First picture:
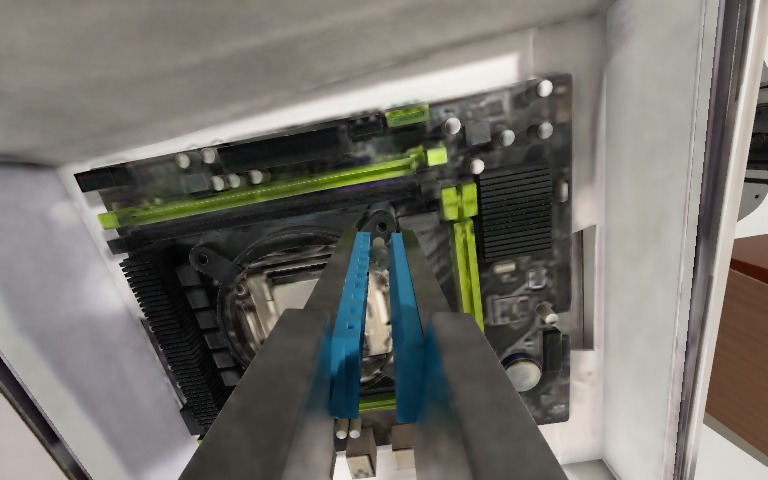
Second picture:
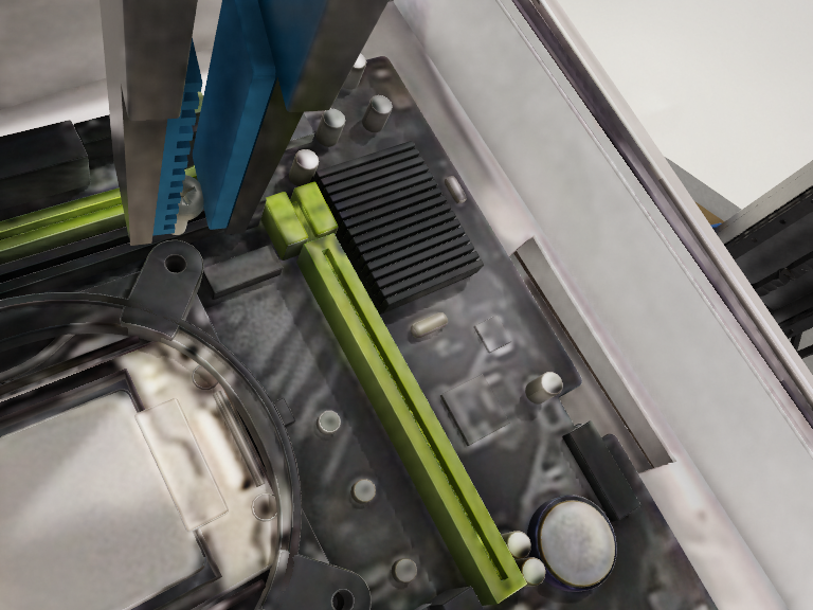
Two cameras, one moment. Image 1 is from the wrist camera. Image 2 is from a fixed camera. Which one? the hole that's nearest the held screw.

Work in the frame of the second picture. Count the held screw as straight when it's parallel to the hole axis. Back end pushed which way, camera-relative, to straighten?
Away from the camera.
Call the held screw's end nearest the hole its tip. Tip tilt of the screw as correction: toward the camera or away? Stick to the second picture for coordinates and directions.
As correction, the tip should be tilted 3.7° toward the camera.
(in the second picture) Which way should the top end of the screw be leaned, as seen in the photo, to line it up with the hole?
Left
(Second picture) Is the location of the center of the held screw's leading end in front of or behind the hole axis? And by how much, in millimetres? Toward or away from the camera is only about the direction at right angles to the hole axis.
1 mm in front
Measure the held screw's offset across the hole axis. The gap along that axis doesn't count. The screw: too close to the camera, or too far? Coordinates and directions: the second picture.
Too close
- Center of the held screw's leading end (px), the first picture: (378, 242)
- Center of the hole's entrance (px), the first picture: (382, 227)
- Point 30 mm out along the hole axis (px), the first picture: (381, 251)
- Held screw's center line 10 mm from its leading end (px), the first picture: (378, 253)
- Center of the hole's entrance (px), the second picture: (175, 263)
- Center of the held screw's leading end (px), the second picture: (175, 226)
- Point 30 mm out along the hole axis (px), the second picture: (183, 195)
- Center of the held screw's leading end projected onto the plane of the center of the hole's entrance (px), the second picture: (171, 266)
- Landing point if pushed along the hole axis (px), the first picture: (379, 228)
